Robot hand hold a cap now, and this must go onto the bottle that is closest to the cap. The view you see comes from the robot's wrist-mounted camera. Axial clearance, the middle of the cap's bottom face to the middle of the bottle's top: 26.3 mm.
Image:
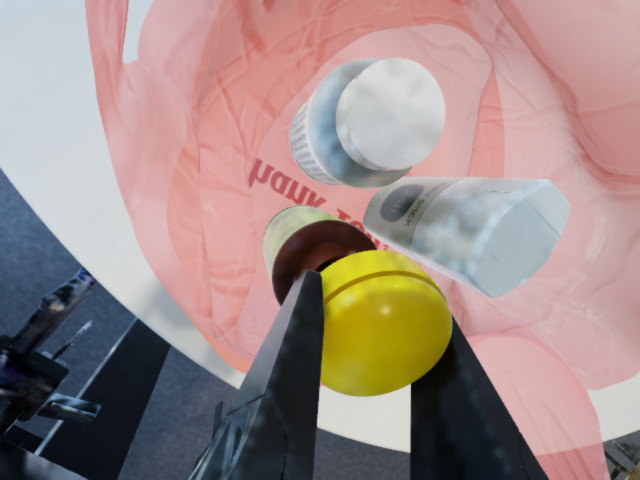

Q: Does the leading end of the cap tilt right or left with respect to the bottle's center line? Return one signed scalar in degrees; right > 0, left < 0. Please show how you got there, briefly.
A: Leading end at [365, 309]
10 mm back along its center line: [377, 333]
If it were straight, that would be at [378, 323]
The difference has a component of 0.3 px left
At about 3.59 px/mm, that's 0.3 / 3.59 = 0.1 mm
Its rear end leans asin(0.1 / 10) = 1° that way, so its leading end points right
Answer: 1
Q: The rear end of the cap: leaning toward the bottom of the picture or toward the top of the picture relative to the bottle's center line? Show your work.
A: Leading end at [365, 309]
10 mm back along its center line: [377, 333]
If it were straight, that would be at [378, 323]
The difference has a component of 10.4 px toward the bottom of the picture
At about 3.54 px/mm, that's 10.4 / 3.54 = 2.9 mm
Its rear end leans asin(2.9 / 10) = 17° that way, so its leading end points toward the top of the picture
Answer: Down
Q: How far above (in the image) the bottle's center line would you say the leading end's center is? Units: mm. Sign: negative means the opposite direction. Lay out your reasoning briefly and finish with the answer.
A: Leading end at [365, 309], bottle at [345, 296]
Gap along the axis ≈ 26.3 mm
Pushed straight on, it lands at [341, 282]
Its miss has a component of 14.2 px toward the top of the picture
Scale that way ≈ 2.62 px/mm
Offset = 14.2 / 2.62 = 5.4 mm
Answer: 5.4
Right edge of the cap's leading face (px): [428, 304]
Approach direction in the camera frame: [-0.21, -0.18, 0.96]
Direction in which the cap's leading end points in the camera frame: [-0.19, -0.46, 0.87]
